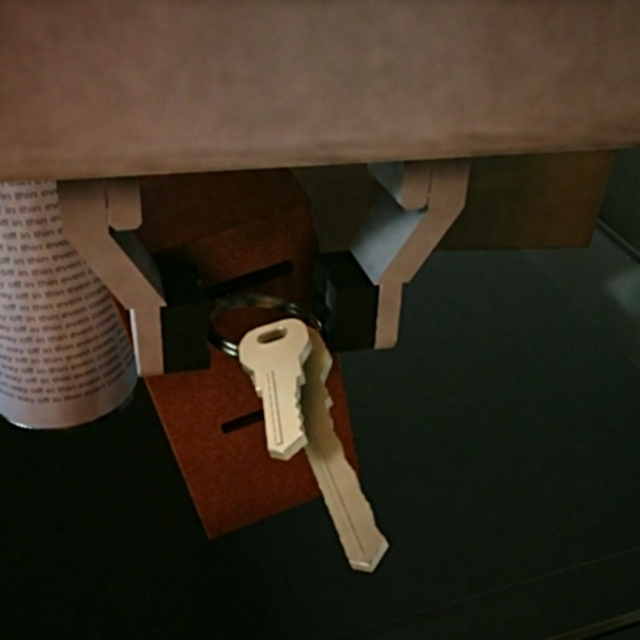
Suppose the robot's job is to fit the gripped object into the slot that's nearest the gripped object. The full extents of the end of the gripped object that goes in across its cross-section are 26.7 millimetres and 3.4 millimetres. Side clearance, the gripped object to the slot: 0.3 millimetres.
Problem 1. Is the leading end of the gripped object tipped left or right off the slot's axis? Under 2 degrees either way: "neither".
right

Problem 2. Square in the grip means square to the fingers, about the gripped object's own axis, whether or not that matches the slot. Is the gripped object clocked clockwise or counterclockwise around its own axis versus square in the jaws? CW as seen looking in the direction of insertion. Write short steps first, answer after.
Across its leading end, its midline runs from [229, 296] to [281, 299]
Square in the fingers, that would run from [228, 300] to [281, 296]
So it's rolled about 9° clockwise
Answer: clockwise

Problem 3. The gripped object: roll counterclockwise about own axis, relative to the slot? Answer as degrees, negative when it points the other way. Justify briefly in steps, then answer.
Across its leading end, its midline runs from [229, 296] to [281, 299]
Matched to the slot, that would run from [229, 305] to [281, 291]
So it's rolled about 22° clockwise
Answer: -22

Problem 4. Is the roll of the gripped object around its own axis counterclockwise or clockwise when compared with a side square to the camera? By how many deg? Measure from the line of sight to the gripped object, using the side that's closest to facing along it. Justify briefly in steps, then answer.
Across its leading end, its midline runs from [229, 296] to [281, 299]
Square to the camera, that would run from [230, 306] to [280, 290]
So it's rolled about 24° clockwise
Answer: 24 degrees clockwise

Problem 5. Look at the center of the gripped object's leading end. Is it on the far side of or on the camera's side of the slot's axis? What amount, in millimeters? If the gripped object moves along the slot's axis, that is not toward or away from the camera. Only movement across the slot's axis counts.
4.1 mm to the far side

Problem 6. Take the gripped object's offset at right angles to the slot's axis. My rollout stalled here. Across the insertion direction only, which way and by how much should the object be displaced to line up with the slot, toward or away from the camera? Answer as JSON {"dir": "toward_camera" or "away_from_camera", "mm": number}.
{"dir": "toward_camera", "mm": 4.1}

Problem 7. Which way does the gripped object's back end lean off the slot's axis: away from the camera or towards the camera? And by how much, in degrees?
8 degrees towards
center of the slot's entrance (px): [237, 284]
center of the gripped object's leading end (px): [255, 298]
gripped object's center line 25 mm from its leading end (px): [274, 358]
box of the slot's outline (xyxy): [177, 258, 294, 311]
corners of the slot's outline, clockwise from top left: [177, 297], [291, 258], [294, 272], [181, 311]
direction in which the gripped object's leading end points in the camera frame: [-0.22, -0.51, 0.83]
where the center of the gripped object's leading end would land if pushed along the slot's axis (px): [252, 292]
